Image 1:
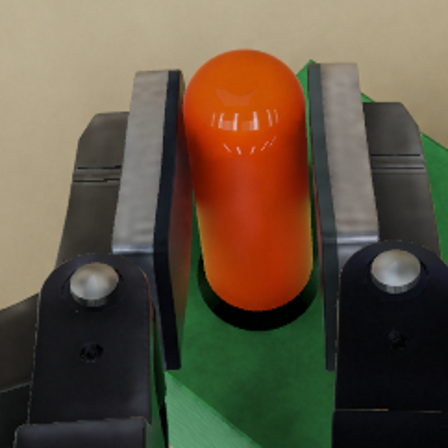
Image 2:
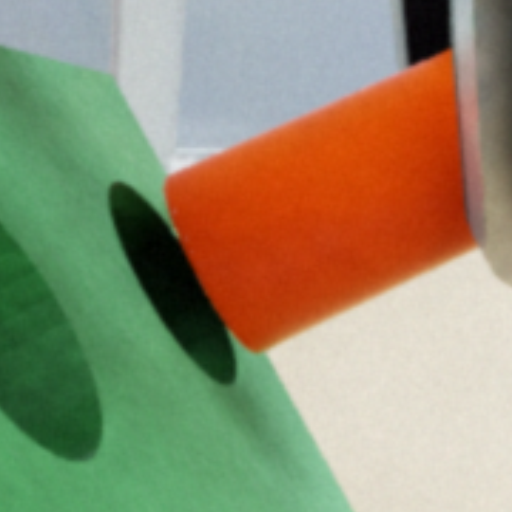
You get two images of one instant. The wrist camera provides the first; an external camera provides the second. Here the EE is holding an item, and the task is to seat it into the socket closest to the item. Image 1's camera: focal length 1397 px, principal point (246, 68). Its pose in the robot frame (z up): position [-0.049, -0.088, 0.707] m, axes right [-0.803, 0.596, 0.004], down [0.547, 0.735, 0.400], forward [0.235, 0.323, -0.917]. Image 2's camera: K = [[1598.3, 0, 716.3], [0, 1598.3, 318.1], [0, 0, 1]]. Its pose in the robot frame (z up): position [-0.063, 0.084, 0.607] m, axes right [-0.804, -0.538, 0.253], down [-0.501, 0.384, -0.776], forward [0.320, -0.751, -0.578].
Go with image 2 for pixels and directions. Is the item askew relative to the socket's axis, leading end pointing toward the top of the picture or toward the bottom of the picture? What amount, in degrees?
up, 2.4 degrees
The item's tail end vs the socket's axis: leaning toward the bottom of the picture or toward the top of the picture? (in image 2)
down
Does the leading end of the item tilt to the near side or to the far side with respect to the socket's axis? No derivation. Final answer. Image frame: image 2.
near side
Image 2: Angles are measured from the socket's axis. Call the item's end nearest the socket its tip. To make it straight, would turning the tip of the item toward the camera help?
No
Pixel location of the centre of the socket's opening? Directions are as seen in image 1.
(258, 272)
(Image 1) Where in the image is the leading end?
(258, 263)
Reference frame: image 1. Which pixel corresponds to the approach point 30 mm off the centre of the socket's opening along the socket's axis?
(254, 182)
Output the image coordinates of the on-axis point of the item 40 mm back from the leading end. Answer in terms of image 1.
(244, 116)
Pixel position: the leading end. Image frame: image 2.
(210, 267)
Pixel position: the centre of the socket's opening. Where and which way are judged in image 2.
(175, 284)
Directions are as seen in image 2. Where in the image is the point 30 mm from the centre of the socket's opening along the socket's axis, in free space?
(493, 120)
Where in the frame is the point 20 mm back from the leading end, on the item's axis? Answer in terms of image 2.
(427, 166)
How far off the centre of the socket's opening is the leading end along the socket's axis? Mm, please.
3.2 mm
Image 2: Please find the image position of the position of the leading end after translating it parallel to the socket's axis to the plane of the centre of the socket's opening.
(175, 284)
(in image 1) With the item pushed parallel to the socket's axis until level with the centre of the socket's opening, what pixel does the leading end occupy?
(259, 271)
